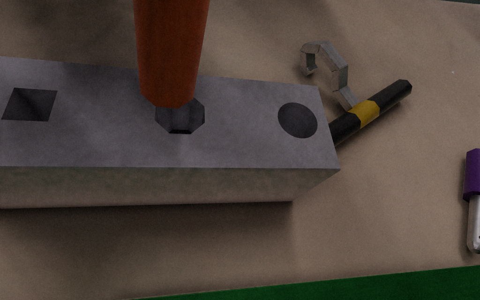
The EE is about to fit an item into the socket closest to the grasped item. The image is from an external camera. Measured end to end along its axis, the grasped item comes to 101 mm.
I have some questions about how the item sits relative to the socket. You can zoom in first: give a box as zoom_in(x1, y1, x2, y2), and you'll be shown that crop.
zoom_in(40, 0, 240, 200)
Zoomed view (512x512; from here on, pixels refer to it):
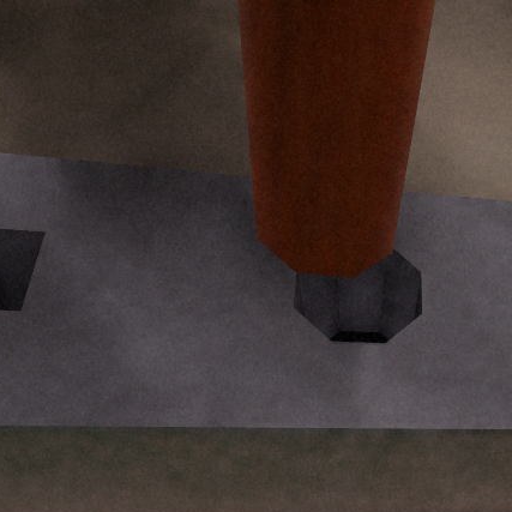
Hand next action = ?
Tilt the item's tail end 4° to the left and 5° toward the viewer, pivoting on its lower end. Shift the item 4 mm to the right and 3 mm away from the viewer. Then slide it straight in.
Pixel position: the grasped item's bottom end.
(327,228)
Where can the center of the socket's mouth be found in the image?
(359,289)
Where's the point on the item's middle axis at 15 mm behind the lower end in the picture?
(332,119)
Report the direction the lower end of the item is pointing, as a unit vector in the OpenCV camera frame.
[-0.27, 0.52, 0.81]
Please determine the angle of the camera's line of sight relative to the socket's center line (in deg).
35
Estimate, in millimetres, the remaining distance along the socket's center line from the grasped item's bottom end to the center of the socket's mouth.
16 mm
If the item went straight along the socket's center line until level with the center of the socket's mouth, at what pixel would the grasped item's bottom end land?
(332,305)
